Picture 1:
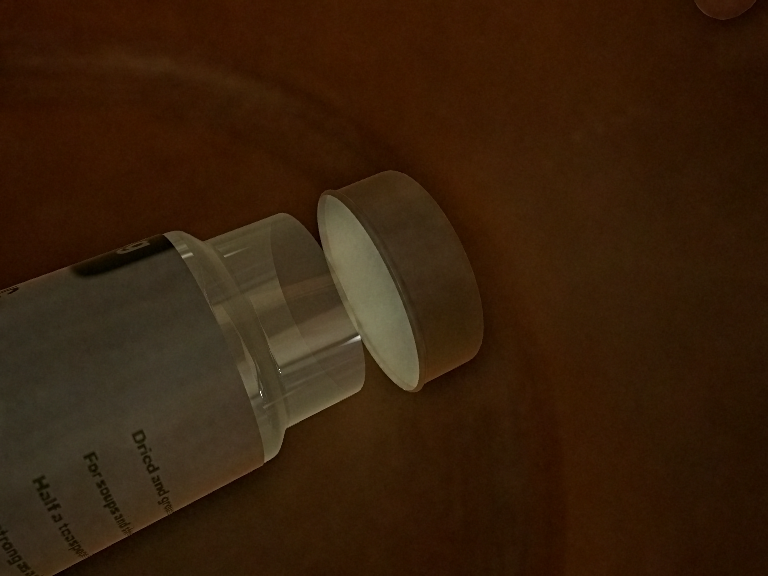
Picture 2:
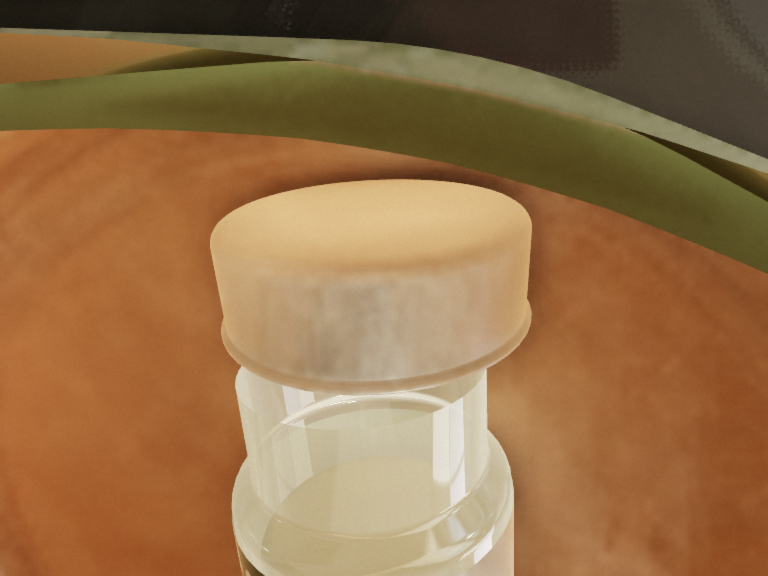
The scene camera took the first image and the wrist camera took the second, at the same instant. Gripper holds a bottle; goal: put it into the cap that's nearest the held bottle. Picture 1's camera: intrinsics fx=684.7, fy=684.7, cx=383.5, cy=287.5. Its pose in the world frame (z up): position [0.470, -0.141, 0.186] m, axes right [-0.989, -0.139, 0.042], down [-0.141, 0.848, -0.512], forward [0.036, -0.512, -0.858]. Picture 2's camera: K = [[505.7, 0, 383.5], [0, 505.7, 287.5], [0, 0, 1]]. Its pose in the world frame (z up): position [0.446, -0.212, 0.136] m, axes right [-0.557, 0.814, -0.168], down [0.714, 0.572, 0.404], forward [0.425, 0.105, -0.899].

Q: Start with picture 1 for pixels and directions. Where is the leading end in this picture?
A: [314, 304]

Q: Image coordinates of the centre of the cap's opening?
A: [366, 293]

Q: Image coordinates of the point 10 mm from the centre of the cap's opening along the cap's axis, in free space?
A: [317, 315]

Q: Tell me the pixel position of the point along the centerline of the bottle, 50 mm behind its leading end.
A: [33, 427]

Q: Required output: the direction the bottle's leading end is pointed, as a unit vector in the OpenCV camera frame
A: [0.84, -0.38, 0.39]

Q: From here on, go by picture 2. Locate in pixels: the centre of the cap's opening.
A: [376, 307]

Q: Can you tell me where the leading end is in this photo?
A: [361, 360]

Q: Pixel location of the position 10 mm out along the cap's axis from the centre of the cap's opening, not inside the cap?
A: [380, 370]

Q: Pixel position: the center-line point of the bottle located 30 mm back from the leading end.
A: [377, 526]

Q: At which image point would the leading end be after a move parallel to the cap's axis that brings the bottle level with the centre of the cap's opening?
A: [356, 303]

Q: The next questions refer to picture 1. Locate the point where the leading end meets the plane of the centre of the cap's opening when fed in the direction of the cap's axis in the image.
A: [358, 284]

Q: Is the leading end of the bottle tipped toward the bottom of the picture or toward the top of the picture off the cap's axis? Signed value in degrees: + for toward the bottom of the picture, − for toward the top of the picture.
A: +1

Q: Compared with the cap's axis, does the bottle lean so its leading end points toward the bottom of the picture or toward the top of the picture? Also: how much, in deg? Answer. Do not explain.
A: Down, 1 degree

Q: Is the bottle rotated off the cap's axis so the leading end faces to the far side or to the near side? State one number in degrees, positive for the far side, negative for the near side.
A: +6

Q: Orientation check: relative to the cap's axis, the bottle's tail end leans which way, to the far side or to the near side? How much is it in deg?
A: Near side, 6 degrees

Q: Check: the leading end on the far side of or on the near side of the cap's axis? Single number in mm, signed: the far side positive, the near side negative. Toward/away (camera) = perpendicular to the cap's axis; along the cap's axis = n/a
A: +2.4

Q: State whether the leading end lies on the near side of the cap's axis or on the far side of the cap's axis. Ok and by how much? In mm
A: Far side, 2.4 mm

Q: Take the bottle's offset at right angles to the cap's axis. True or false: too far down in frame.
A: False

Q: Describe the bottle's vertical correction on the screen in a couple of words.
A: Move it down
